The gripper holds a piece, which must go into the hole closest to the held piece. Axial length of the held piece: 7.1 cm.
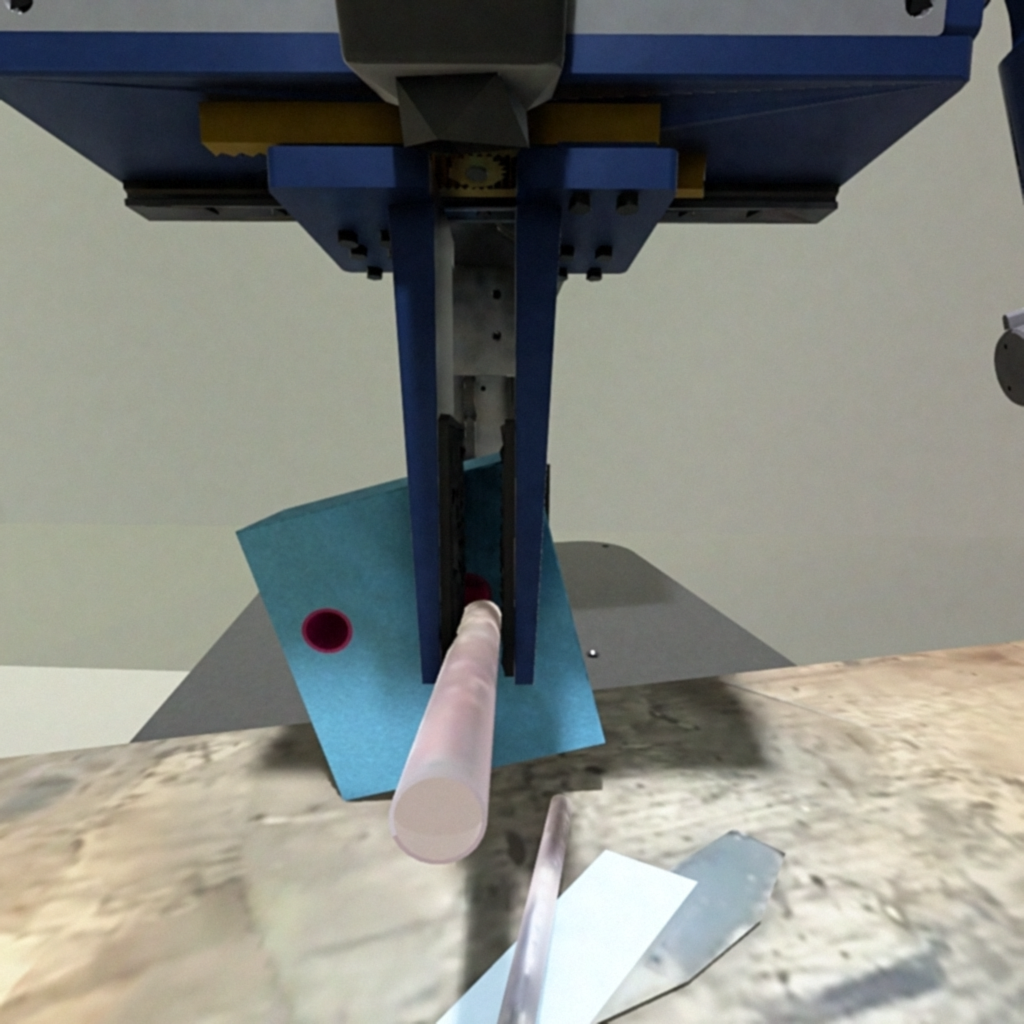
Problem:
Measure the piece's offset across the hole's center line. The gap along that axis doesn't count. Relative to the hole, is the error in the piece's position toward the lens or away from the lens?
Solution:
Away from the lens
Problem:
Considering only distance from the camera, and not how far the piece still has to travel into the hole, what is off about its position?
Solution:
It is too far from the camera
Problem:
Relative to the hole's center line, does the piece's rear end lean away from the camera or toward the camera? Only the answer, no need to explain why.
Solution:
Toward
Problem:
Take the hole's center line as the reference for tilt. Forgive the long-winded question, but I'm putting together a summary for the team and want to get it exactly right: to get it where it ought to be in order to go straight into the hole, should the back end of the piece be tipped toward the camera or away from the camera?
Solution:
Away
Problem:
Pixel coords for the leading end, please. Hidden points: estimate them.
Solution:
[480, 618]
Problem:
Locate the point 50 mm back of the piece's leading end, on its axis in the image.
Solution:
[459, 718]
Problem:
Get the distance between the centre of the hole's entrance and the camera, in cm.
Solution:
12.8 cm
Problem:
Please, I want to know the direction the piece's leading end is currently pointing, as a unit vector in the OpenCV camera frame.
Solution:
[0.00, -0.07, 1.00]
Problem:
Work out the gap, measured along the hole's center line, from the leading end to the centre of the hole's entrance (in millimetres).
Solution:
5.8 mm
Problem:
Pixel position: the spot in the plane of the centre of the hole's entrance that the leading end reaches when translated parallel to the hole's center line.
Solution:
[482, 609]
